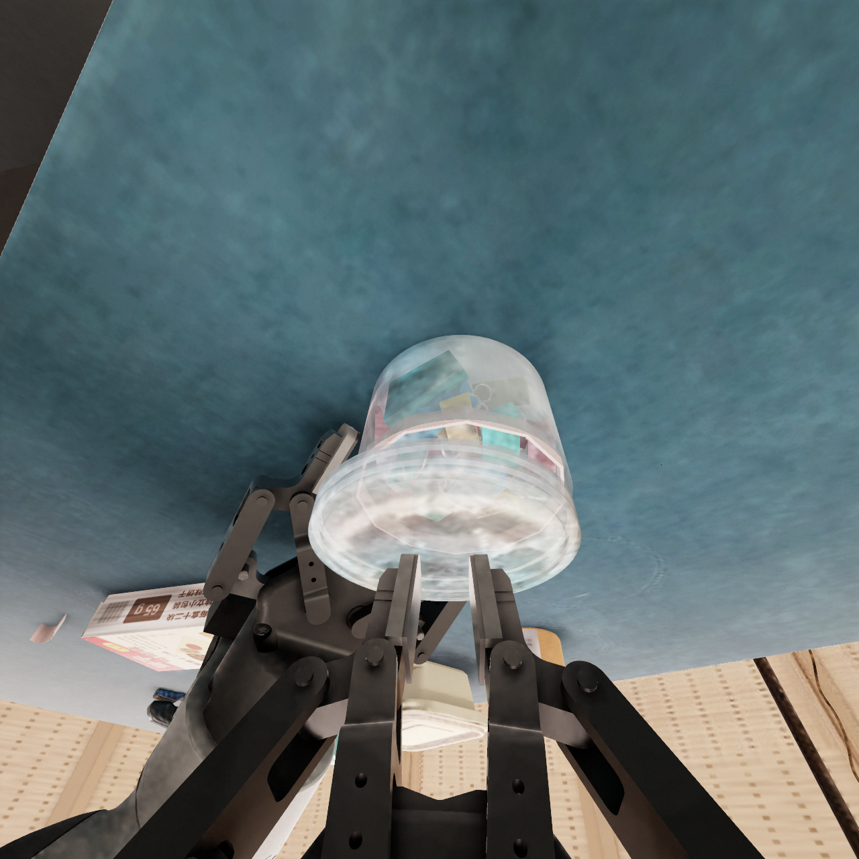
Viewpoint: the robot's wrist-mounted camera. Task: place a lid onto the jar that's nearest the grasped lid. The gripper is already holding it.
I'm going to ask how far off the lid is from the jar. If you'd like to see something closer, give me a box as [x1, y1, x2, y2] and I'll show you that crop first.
[250, 200, 730, 680]
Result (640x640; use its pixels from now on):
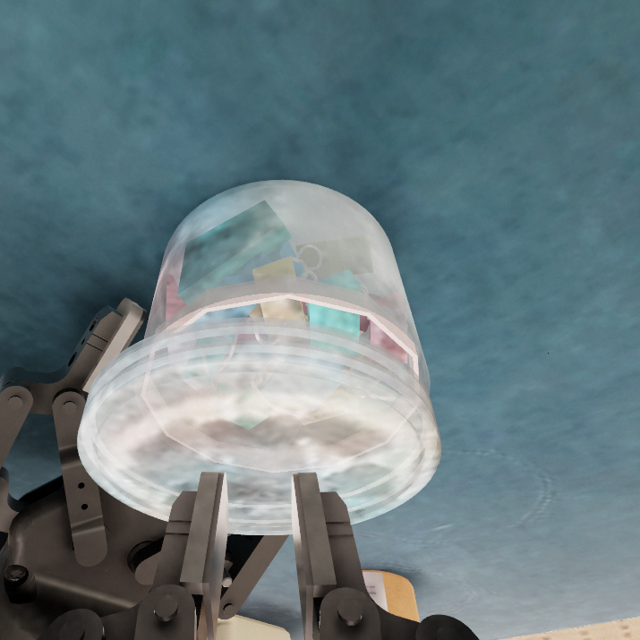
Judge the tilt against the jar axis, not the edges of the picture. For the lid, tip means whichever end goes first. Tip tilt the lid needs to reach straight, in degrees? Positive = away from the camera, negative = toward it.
+4°
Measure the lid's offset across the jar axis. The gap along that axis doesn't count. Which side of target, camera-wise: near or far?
Near.
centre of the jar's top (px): (281, 398)
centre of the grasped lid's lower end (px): (257, 430)
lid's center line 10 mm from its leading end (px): (256, 461)
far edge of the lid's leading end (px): (259, 501)
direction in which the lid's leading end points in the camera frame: [0.03, -0.72, 0.69]
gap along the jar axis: 18 mm
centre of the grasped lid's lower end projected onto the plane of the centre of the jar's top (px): (257, 384)
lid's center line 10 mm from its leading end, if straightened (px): (256, 460)
